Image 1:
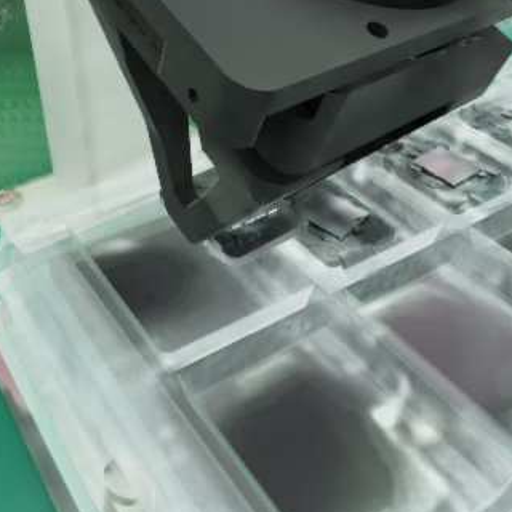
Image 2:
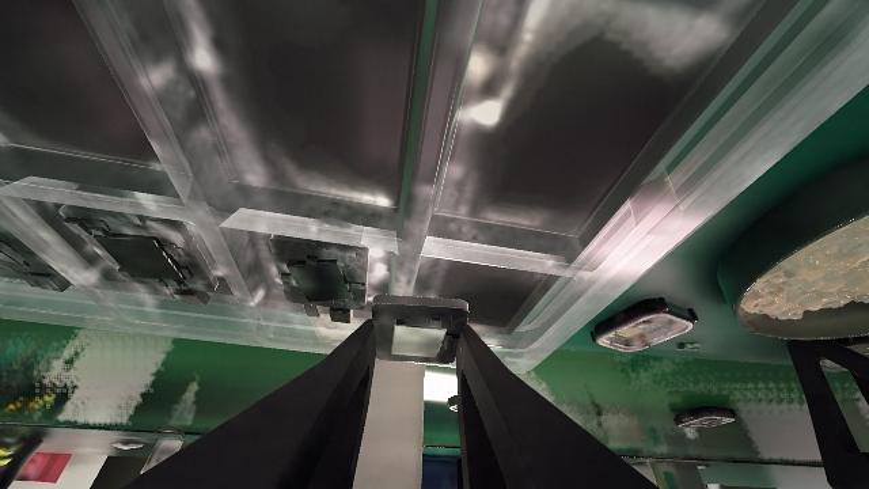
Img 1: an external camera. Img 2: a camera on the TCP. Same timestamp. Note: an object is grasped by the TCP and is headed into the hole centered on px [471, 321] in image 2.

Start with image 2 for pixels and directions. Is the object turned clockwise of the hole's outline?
No.
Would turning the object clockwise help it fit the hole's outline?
Yes.
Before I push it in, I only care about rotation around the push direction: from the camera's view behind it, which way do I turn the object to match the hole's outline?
Clockwise
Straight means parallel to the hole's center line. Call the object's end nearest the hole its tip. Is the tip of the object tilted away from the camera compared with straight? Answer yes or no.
yes
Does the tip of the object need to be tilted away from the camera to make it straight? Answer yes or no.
no
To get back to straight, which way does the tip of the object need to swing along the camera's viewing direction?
Toward the camera
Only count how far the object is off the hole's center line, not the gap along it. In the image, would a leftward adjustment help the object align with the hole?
No
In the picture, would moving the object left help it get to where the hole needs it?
No
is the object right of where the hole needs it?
no
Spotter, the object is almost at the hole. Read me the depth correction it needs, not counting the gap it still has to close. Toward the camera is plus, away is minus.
-1.4 mm
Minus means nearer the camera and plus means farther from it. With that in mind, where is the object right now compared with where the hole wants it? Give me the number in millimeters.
-1.4 mm
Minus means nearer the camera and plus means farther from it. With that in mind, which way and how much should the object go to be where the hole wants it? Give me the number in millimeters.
+1.4 mm
